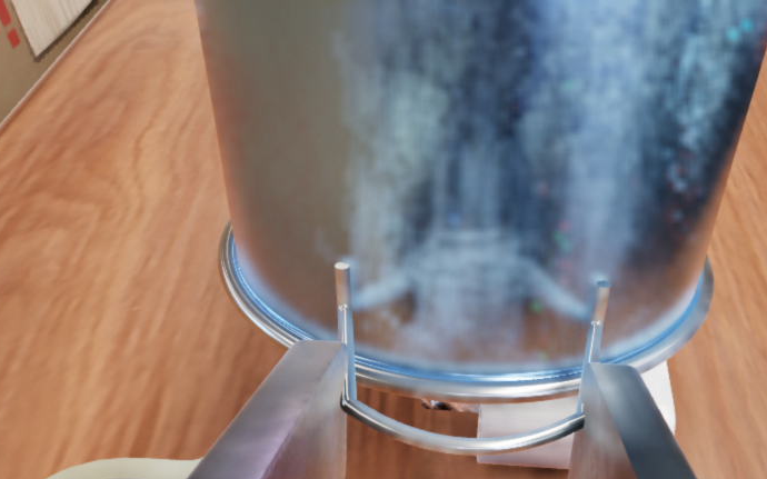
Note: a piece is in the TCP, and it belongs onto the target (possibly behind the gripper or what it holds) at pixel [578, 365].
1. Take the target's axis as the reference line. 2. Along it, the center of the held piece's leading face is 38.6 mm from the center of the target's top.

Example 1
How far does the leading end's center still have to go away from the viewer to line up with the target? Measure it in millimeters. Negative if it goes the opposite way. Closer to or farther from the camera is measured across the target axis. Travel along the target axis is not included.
8
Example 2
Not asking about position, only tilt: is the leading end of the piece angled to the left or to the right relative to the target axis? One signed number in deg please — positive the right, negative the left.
1.0
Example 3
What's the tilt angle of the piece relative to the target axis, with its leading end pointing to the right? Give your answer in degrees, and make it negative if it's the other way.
1.0
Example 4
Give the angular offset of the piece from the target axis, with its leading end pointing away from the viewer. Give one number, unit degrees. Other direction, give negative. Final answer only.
-9.0
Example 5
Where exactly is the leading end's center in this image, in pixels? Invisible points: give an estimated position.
[474, 246]
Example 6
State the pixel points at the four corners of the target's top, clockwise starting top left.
[486, 316], [663, 330], [679, 419], [480, 404]
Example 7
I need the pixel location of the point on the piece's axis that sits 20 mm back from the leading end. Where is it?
[480, 152]
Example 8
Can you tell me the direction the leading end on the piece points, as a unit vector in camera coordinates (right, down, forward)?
[-0.10, 0.79, 0.61]
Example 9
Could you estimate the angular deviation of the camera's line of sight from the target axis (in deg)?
43.5
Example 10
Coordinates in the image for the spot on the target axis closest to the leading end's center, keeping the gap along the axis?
[606, 242]
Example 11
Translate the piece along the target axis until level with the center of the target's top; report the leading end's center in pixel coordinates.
[466, 371]
